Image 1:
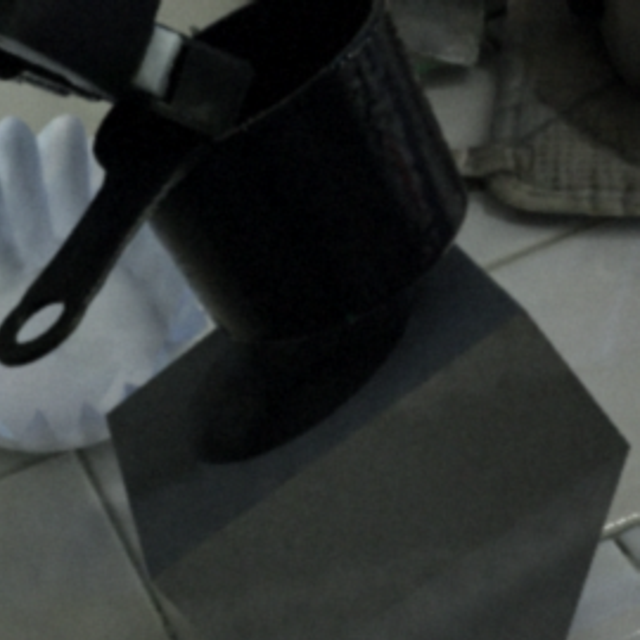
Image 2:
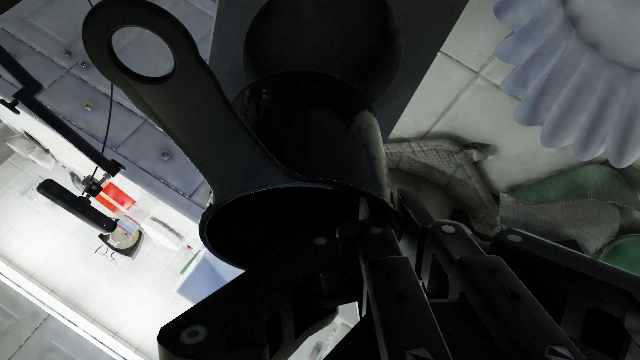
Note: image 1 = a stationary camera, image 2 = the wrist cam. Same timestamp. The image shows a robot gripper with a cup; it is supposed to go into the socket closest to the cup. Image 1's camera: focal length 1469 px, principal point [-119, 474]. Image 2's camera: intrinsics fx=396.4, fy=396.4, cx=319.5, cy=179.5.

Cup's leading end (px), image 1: [338, 260]
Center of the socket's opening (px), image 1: [291, 362]
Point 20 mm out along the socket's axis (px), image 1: [247, 311]
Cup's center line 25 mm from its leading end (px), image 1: [295, 184]
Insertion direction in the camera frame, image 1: [0.68, 0.66, 0.32]
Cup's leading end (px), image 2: [302, 126]
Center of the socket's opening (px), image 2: [323, 61]
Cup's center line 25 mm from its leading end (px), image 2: [302, 167]
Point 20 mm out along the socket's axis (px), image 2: [330, 85]
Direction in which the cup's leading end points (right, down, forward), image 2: [-0.02, -0.81, 0.59]
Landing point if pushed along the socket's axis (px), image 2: [299, 104]
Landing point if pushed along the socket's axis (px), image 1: [376, 307]
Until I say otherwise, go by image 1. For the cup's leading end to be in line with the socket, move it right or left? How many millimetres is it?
Left, 25.9 mm
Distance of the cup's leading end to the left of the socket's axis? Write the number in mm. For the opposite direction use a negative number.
-25.9
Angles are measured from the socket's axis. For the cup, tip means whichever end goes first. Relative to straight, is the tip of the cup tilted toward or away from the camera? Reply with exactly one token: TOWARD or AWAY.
AWAY
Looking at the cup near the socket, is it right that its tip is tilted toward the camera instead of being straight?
No
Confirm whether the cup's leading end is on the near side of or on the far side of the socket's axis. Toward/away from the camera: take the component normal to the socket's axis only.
Near side
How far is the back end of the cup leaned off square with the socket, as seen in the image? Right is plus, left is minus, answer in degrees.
9°
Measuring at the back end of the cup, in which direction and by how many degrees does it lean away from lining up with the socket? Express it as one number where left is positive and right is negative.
-9°
